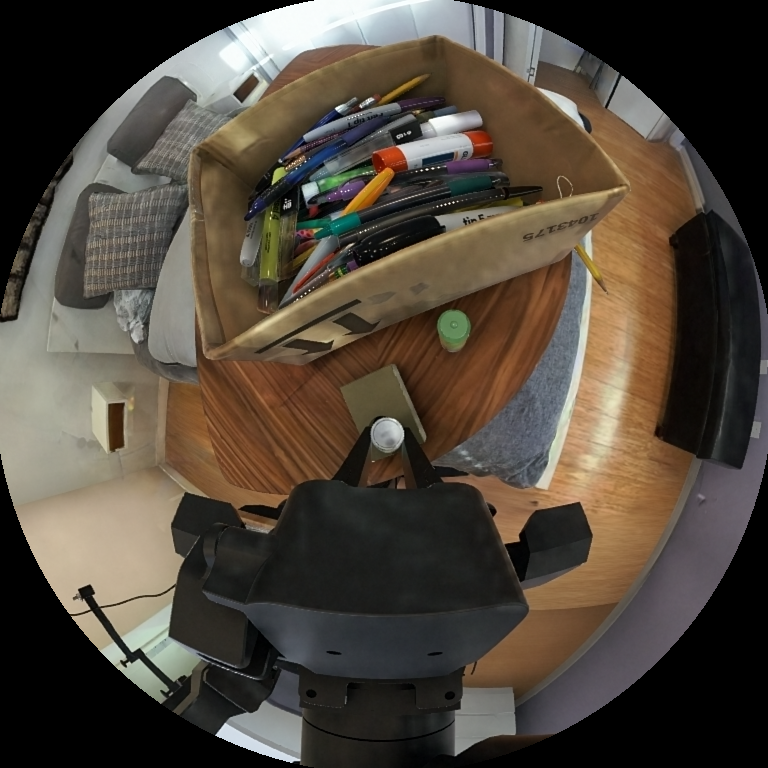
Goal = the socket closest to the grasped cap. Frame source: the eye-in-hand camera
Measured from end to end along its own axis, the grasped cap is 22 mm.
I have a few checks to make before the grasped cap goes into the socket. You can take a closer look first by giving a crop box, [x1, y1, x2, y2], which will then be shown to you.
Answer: [320, 380, 420, 480]
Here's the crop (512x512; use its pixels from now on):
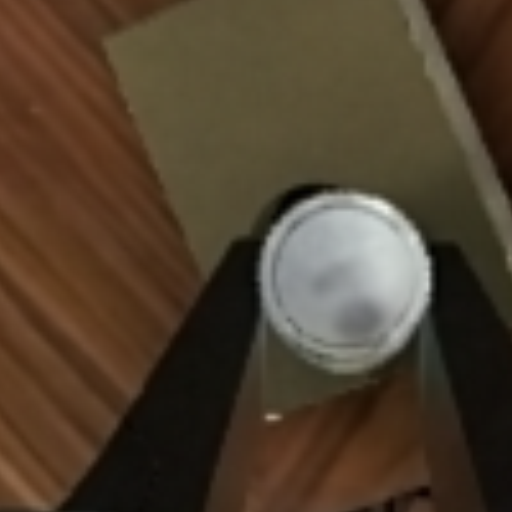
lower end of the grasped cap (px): (344, 299)
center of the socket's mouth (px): (319, 259)
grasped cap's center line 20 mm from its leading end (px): (347, 280)
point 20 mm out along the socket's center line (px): (283, 293)
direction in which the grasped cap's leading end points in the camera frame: [0.00, 0.30, 0.95]
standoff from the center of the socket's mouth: 14 mm
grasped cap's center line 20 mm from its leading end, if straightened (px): (308, 341)
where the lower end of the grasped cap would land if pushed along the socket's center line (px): (365, 274)

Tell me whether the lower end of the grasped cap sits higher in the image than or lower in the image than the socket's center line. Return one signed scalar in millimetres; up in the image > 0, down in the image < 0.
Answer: -2

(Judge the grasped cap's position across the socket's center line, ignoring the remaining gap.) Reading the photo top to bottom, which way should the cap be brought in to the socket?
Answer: Toward the top

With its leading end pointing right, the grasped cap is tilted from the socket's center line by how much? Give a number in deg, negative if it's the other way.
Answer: -12

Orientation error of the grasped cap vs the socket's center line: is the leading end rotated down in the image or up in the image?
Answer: down

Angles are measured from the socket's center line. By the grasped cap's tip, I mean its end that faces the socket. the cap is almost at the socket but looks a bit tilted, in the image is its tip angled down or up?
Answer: its tip is angled down.
